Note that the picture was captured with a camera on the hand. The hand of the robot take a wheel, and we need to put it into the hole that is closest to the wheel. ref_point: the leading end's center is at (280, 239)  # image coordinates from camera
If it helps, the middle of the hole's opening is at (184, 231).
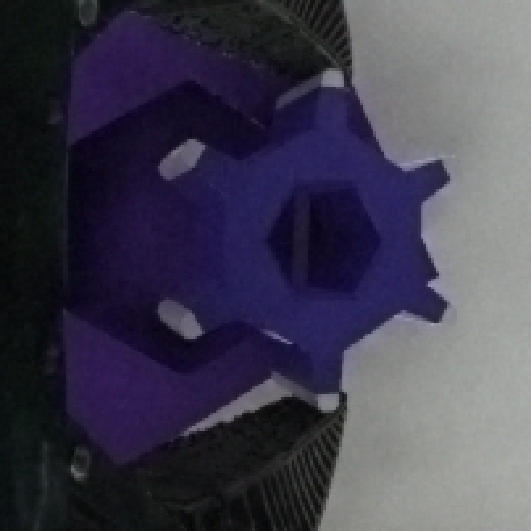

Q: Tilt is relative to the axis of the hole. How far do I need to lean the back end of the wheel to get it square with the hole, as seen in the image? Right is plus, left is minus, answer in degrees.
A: -7.9°
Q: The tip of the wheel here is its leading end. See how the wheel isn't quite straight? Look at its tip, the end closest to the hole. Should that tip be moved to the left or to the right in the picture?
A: Right
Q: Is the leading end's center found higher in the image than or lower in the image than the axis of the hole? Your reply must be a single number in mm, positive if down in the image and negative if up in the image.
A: +4
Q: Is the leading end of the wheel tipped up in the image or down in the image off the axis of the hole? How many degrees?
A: 8.9° down
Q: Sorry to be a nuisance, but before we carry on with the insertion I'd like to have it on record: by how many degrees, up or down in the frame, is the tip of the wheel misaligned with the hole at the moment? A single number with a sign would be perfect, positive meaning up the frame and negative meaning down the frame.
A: -8.9°
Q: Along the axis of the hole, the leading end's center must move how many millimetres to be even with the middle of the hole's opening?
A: Can't tell exactly when looking along the axis: roughly 0 to 21 mm. A side view would settle it.
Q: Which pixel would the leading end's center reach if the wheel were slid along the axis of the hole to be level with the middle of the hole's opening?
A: (274, 233)
